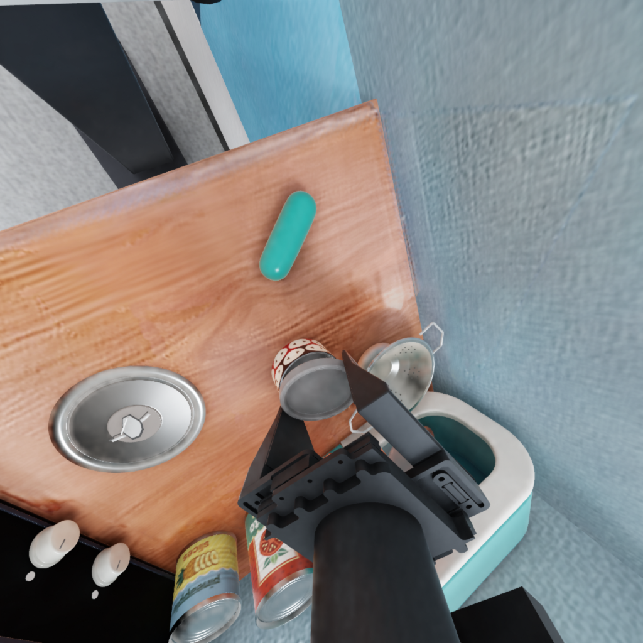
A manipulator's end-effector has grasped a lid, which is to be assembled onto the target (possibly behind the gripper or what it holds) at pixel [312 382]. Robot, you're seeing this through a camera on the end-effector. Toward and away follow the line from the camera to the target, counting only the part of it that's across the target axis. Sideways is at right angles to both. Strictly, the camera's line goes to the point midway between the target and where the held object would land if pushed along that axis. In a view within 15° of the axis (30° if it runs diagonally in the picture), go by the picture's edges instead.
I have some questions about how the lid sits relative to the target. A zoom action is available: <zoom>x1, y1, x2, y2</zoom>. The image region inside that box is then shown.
<zoom>230, 300, 390, 460</zoom>
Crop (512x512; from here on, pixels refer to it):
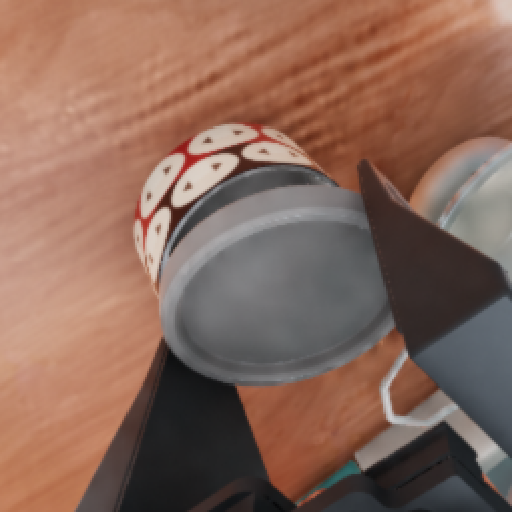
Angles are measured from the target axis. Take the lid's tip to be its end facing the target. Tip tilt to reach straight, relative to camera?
7° away from the camera.
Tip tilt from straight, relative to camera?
7° toward the camera.
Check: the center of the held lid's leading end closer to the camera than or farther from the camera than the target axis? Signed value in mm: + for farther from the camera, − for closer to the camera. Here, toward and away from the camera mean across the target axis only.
-7.1
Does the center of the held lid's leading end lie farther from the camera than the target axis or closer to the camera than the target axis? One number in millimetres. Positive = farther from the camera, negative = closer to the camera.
-7.1
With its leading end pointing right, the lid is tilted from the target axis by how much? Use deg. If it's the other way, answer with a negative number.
16
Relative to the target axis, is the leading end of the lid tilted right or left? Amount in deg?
right, 16 degrees
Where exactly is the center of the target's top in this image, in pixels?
(263, 261)
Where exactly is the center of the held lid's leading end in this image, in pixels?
(285, 278)
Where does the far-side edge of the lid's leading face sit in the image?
(334, 340)
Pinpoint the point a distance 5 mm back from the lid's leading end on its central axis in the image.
(289, 293)
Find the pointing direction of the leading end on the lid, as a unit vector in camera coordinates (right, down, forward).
[-0.21, -0.54, 0.81]
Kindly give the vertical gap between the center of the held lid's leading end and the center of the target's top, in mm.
19.3 mm
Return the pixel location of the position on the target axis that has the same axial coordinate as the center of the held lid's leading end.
(290, 300)
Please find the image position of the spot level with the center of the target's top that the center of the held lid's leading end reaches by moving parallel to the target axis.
(258, 241)
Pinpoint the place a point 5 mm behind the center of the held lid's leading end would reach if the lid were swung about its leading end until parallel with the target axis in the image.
(293, 289)
